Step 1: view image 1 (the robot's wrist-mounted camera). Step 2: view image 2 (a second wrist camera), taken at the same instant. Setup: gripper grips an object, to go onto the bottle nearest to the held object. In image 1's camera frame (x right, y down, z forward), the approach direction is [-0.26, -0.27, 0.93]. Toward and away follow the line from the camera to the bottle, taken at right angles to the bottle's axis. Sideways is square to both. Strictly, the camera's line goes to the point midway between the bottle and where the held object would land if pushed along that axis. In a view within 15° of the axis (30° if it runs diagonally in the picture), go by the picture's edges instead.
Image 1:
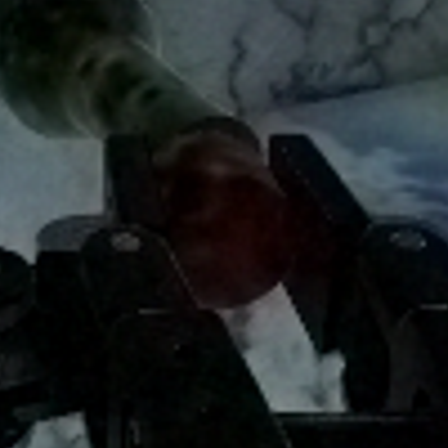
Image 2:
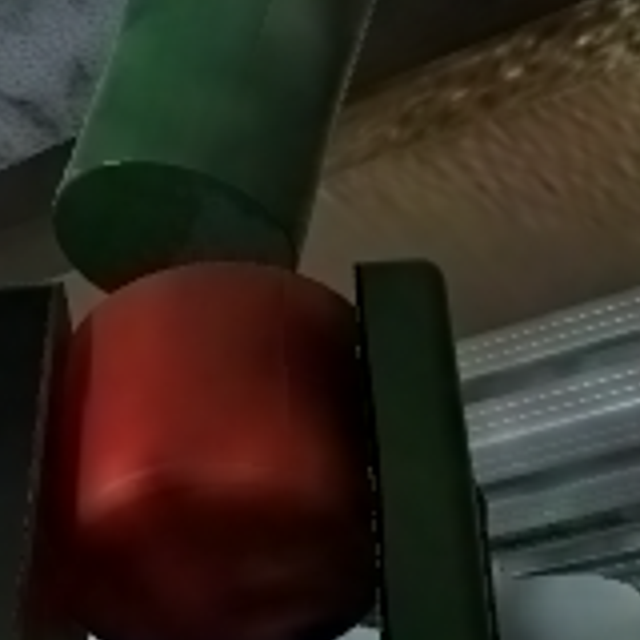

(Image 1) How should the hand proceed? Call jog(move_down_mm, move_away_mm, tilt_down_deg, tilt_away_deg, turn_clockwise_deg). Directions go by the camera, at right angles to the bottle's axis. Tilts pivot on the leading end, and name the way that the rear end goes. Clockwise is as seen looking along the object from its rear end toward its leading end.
jog(-5.0, 5.0, -12, 8, 0)
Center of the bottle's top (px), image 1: [213, 168]
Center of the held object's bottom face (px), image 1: [202, 195]
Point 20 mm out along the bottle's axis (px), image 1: [262, 208]
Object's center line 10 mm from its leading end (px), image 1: [213, 221]
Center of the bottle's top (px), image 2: [173, 246]
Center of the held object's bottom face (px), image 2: [224, 368]
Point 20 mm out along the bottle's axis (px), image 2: [106, 458]
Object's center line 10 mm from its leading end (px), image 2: [224, 478]
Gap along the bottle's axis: 11 mm
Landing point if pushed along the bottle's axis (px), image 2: [255, 254]
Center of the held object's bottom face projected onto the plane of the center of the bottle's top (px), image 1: [178, 173]

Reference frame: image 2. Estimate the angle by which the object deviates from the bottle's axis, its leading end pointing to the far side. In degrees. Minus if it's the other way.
8

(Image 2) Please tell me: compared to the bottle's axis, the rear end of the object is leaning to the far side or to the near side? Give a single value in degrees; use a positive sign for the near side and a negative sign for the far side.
8
